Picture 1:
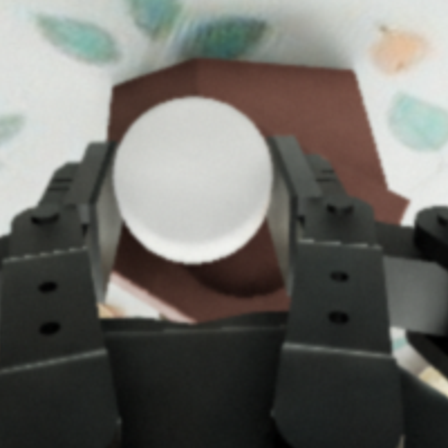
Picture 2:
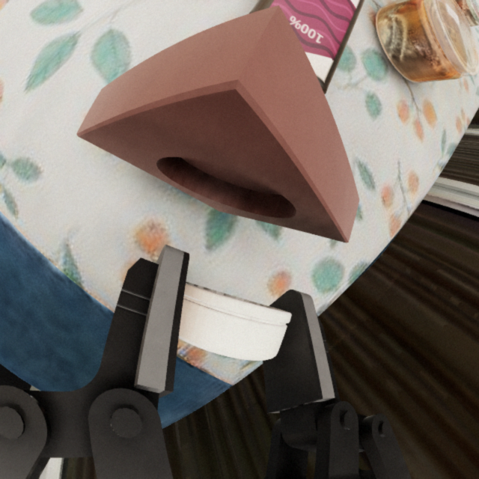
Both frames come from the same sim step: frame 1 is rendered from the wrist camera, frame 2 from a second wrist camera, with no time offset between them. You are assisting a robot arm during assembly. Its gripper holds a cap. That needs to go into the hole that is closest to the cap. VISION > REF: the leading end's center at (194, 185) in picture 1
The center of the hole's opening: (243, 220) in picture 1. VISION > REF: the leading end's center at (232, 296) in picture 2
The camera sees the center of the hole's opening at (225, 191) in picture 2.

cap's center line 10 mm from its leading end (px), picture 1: (193, 174)
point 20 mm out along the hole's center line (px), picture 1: (245, 194)
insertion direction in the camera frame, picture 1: [0.02, 0.50, 0.87]
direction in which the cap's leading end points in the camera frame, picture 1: [0.00, 0.35, 0.94]
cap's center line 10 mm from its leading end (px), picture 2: (222, 327)
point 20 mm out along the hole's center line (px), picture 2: (201, 256)
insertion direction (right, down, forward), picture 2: [0.33, -0.94, 0.06]
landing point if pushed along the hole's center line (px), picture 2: (263, 207)
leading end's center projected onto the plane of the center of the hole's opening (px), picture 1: (197, 224)
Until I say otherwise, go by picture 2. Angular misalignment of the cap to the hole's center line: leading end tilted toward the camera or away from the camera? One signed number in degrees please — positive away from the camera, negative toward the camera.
9
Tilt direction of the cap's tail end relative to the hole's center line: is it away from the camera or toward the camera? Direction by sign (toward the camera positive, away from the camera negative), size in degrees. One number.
9
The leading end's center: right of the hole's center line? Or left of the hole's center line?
right
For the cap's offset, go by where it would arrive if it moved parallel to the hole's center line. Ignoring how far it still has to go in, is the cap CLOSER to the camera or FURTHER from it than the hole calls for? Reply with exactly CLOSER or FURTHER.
FURTHER
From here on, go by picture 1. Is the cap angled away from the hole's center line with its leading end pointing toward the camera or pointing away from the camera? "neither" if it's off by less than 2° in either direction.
away
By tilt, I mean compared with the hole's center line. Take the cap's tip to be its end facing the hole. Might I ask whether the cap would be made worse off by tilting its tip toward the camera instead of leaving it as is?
No
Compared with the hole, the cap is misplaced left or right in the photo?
Left
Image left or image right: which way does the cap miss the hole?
Image left
